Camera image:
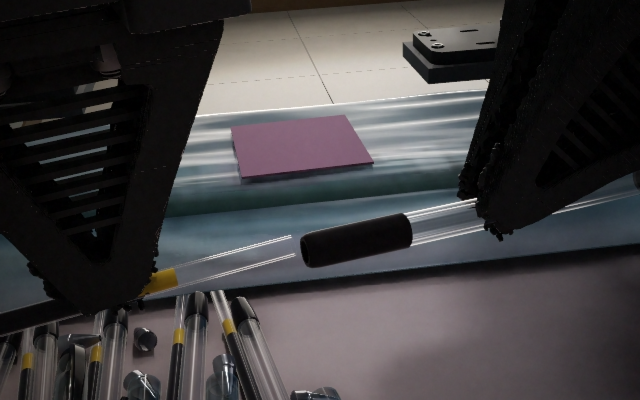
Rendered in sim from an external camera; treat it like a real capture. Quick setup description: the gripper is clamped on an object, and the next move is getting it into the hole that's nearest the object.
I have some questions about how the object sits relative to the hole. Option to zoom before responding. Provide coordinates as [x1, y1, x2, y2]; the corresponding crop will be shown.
[190, 170, 350, 330]
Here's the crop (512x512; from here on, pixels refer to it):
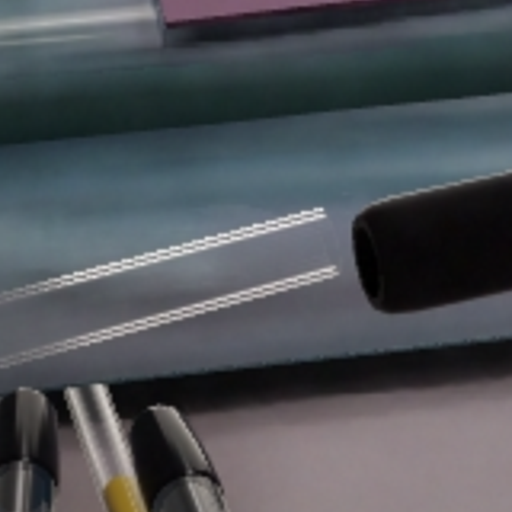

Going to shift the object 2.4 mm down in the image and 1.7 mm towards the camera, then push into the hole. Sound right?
Yes. It's already straight, so go ahead.
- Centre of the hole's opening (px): (369, 262)
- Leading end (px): (329, 241)
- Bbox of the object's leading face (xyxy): [318, 208, 341, 274]
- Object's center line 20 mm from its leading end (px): (91, 306)
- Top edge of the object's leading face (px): (320, 208)
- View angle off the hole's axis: 76°
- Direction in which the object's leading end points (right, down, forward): [0.93, -0.24, 0.27]
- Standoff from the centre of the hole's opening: 2.4 mm
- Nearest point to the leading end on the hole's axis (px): (341, 269)
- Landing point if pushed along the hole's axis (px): (356, 234)
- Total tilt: 0°
